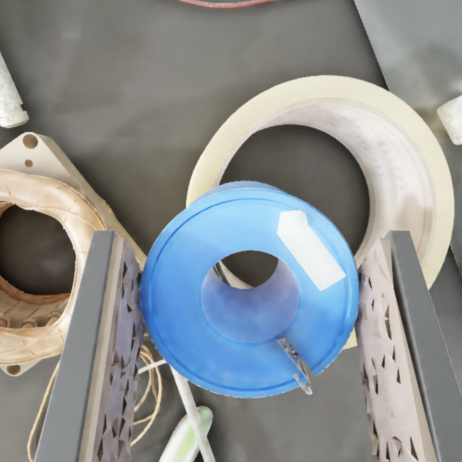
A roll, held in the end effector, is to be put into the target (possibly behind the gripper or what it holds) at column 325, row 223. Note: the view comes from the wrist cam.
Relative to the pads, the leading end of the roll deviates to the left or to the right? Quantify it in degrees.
0°

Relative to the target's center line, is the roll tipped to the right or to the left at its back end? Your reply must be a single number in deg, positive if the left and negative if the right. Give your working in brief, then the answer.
Leading end at (244, 256)
30 mm back along its center line: (248, 282)
If it were straight, that would be at (261, 279)
The difference has a component of 12.7 px to the left
At about 3.8 px/mm, that's 12.7 / 3.8 = 3.3 mm
Its back end leans asin(3.3 / 30) = 6° that way, so its leading end points to the right
So: +6

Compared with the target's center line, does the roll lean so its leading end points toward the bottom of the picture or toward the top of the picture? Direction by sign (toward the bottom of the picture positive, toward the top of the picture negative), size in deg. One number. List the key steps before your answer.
Leading end at (244, 256)
30 mm back along its center line: (248, 282)
If it were straight, that would be at (261, 279)
The difference has a component of 2.5 px toward the bottom of the picture
At about 3.72 px/mm, that's 2.5 / 3.72 = 0.7 mm
Its back end leans asin(0.7 / 30) = 1° that way, so its leading end points toward the top of the picture
So: -1

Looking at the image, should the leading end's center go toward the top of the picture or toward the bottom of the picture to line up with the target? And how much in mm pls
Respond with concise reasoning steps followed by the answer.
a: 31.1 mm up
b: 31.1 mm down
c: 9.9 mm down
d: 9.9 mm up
Leading end at (244, 256), target at (325, 223)
Gap along the axis ≈ 5.4 mm
Pushed straight in, it lands at (242, 253)
Its miss has a component of 28.0 px toward the bottom of the picture
Scale that way ≈ 2.84 px/mm
Offset = 28.0 / 2.84 = 9.9 mm
So: d

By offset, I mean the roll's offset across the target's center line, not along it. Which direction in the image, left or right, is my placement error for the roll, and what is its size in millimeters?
Left, 29.4 mm

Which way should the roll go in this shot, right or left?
It should go right.

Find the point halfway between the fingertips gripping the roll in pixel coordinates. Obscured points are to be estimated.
(250, 263)

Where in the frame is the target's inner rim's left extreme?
(211, 225)

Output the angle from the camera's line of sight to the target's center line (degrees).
21

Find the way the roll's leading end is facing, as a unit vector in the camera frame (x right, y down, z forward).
[-0.01, -0.22, 0.97]
